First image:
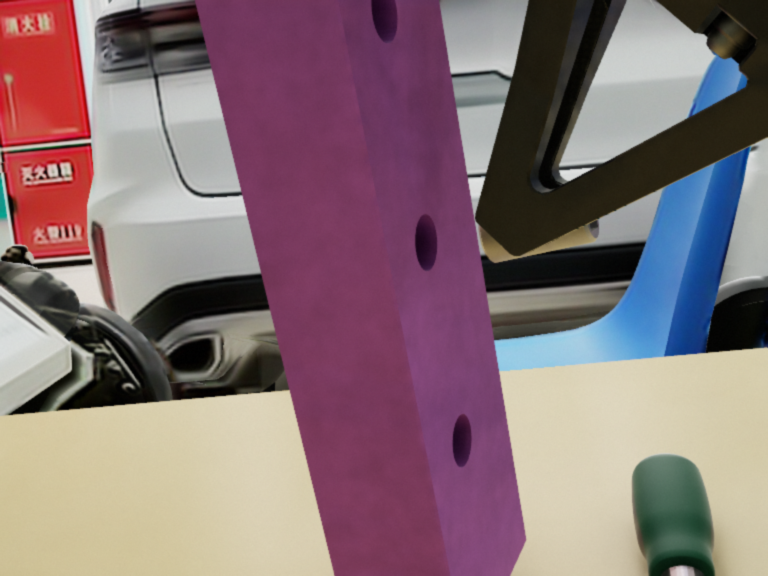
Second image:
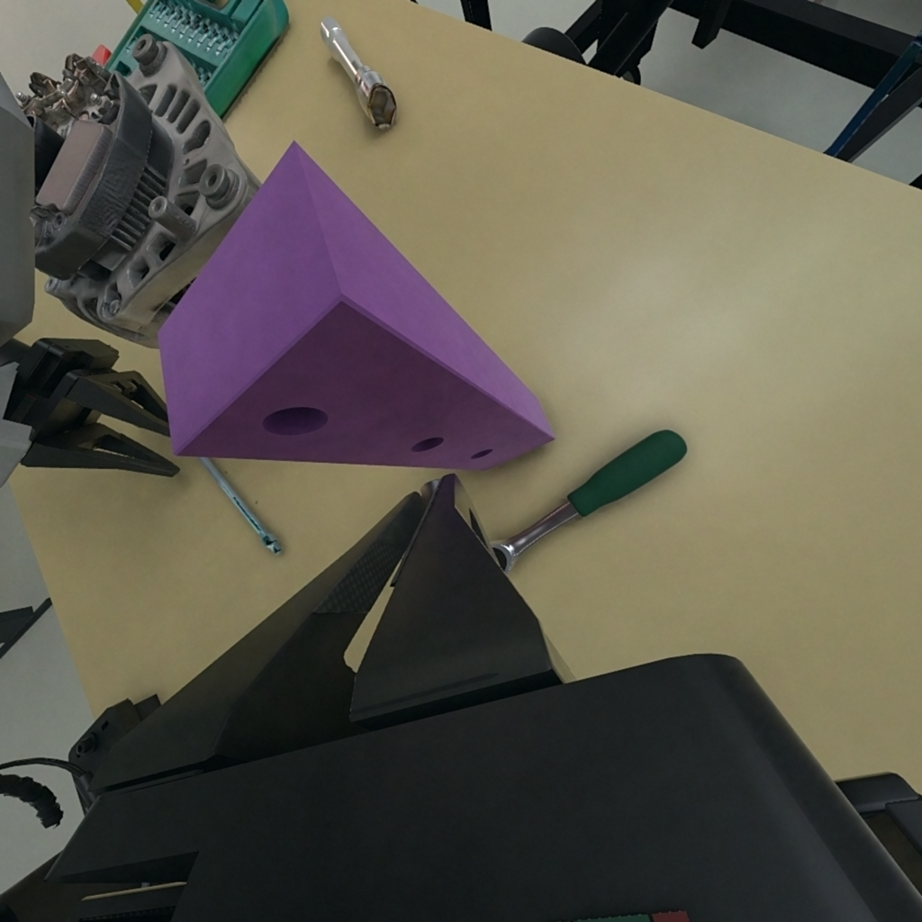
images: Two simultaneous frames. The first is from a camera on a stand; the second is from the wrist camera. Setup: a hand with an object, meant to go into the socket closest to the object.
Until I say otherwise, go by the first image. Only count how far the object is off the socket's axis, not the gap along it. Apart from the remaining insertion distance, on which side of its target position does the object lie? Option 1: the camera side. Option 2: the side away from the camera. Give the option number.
1

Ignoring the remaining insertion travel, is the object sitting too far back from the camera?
No.

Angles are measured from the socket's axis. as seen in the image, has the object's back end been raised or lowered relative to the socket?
it's been raised.

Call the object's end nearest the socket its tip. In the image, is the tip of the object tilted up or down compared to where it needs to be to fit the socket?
down

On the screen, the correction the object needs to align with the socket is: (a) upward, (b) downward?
(b) downward

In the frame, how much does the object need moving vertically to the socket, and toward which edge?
0.7 mm, toward the bottom edge

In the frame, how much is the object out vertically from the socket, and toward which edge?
0.7 mm, toward the top edge
